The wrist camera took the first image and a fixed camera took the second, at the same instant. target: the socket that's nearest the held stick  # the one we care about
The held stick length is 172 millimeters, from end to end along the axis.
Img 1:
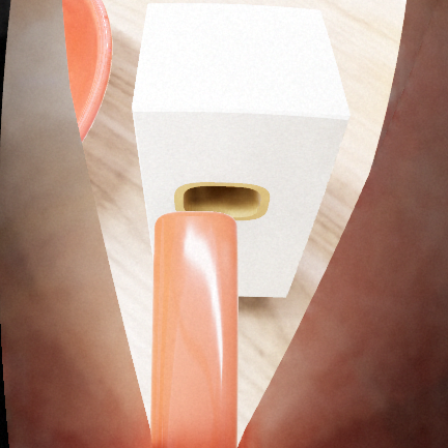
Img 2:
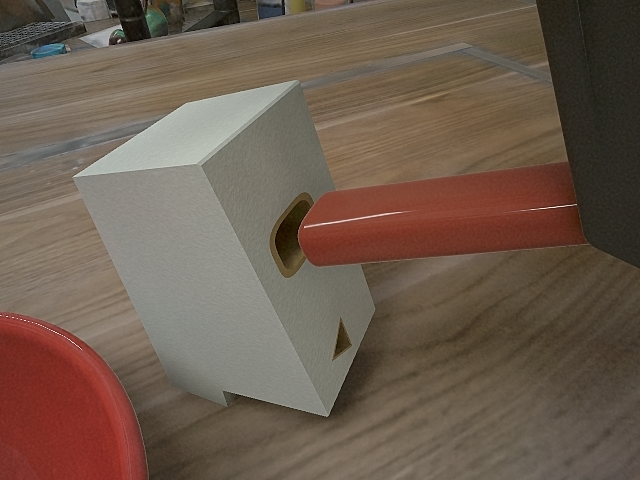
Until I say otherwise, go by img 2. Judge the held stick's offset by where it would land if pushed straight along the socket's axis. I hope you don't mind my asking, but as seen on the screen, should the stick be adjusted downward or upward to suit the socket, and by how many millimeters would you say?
Downward, 1.1 mm
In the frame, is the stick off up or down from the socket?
up
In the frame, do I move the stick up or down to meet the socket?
down
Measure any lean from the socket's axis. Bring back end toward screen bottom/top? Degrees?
Toward screen bottom, 4.6°
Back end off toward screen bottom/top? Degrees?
Toward screen top, 4.6°
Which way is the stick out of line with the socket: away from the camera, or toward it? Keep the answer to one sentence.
It is out of line toward the camera.
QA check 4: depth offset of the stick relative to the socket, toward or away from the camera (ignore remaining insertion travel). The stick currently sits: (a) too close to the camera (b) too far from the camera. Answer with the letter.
a
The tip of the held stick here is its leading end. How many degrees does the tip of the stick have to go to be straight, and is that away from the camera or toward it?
2.2°, toward the camera
